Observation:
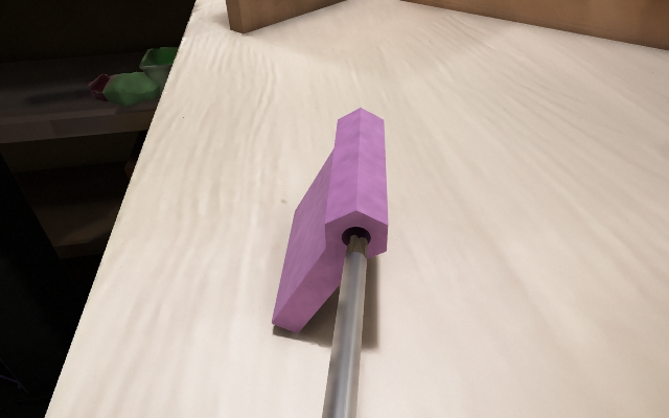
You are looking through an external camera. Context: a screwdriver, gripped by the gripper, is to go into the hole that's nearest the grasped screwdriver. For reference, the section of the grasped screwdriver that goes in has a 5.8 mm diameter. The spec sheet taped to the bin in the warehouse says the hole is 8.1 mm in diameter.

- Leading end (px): [357, 240]
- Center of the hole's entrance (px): [356, 238]
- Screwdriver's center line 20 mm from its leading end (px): [352, 285]
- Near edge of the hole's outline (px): [356, 226]
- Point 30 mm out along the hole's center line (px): [352, 326]
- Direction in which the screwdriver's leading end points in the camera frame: [0.10, -0.47, 0.87]
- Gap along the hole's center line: 1.0 mm
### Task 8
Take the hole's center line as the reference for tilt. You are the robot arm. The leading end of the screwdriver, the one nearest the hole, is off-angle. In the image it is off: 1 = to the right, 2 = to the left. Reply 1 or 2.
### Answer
1
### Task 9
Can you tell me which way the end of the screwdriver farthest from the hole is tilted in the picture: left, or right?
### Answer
Left
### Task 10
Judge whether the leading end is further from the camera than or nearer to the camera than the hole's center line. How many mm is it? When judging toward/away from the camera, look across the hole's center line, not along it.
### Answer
0.1 mm further
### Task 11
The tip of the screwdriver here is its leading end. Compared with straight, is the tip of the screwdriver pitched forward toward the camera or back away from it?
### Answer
The tip is pitched back away from the camera.
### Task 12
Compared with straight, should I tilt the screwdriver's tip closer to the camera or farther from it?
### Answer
Closer to the camera.
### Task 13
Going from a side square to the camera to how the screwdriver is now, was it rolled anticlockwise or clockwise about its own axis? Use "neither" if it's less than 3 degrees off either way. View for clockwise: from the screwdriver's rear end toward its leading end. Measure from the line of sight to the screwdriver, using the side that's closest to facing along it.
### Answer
Clockwise
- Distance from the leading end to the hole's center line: 0.4 mm
